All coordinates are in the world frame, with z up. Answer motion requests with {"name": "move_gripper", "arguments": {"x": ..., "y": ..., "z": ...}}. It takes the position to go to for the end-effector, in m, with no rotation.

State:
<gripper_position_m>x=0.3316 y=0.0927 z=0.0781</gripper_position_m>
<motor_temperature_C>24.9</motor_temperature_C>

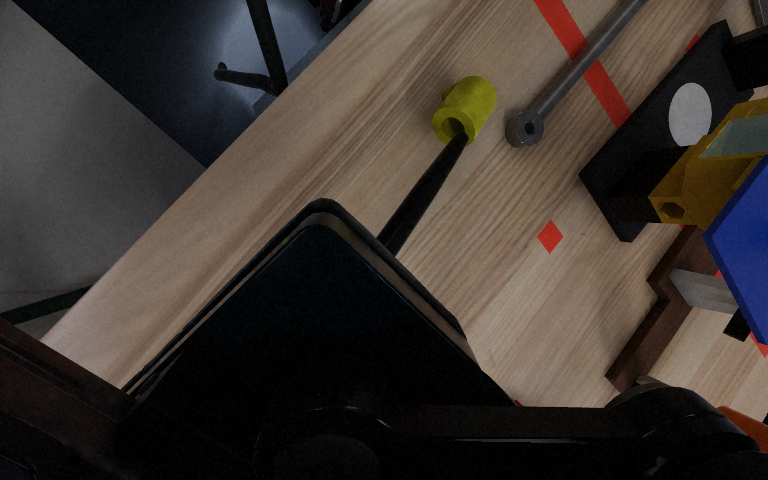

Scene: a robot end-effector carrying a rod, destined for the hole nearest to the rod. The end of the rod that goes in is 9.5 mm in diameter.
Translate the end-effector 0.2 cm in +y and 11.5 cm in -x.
{"name": "move_gripper", "arguments": {"x": 0.2166, "y": 0.0947, "z": 0.0781}}
